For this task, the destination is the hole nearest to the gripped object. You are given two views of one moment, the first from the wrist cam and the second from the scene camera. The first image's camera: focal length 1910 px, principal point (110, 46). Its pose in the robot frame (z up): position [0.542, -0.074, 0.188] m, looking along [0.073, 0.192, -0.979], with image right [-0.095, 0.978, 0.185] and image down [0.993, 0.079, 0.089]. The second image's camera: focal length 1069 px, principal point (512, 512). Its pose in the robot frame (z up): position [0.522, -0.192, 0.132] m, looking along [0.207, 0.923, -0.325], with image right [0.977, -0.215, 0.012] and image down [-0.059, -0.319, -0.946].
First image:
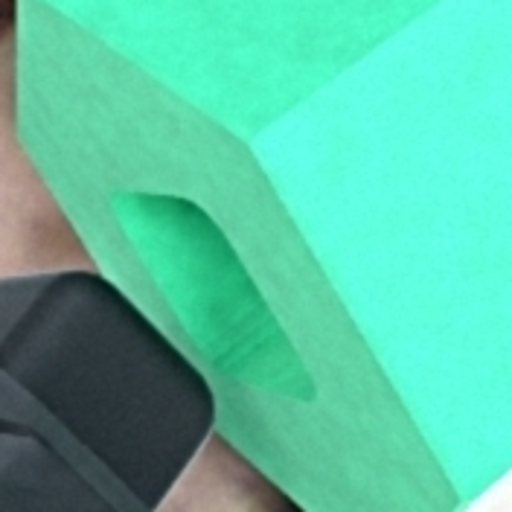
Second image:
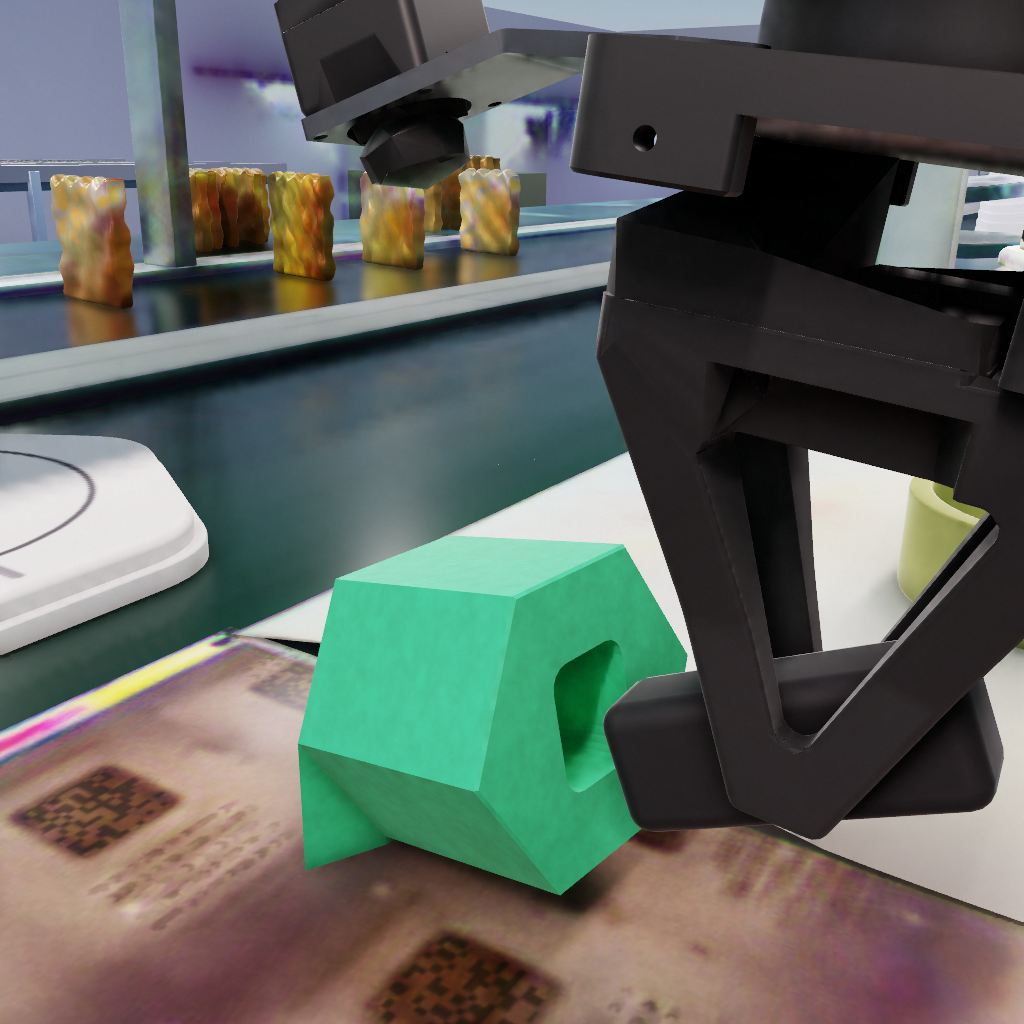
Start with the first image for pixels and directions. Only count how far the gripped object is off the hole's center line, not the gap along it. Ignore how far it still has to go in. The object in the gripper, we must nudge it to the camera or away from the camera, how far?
To the camera, 5.3 mm.
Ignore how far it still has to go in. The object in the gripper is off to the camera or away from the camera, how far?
Away from the camera, 5.3 mm.
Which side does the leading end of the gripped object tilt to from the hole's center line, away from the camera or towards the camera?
away
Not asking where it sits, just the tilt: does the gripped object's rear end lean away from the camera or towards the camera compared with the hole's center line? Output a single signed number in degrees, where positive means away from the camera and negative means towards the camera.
-7
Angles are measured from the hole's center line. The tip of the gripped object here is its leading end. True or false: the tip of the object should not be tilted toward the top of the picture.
True
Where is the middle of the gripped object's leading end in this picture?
(108, 329)
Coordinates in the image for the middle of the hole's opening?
(208, 292)
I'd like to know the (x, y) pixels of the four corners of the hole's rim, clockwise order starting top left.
(98, 188), (203, 199), (331, 410), (211, 372)
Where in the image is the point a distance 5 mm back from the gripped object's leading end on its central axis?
(73, 374)
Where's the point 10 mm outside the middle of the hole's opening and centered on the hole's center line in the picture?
(112, 364)
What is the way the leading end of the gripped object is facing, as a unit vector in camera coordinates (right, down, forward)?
[0.58, -0.69, 0.44]
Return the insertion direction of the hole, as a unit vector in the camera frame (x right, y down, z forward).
[0.78, -0.54, 0.31]
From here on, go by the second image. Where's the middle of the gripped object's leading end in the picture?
(631, 754)
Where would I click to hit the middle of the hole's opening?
(595, 714)
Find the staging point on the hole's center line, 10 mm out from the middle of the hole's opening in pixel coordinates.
(642, 723)
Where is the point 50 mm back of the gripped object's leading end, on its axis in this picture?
(932, 722)
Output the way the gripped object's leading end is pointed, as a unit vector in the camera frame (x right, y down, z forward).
[-0.82, 0.21, 0.53]
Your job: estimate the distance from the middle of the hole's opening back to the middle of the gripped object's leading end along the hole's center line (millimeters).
7.3 mm
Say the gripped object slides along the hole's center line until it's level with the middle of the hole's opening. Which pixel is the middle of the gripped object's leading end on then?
(597, 747)
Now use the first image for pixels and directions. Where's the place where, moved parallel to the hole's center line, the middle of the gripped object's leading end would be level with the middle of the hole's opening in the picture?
(176, 278)
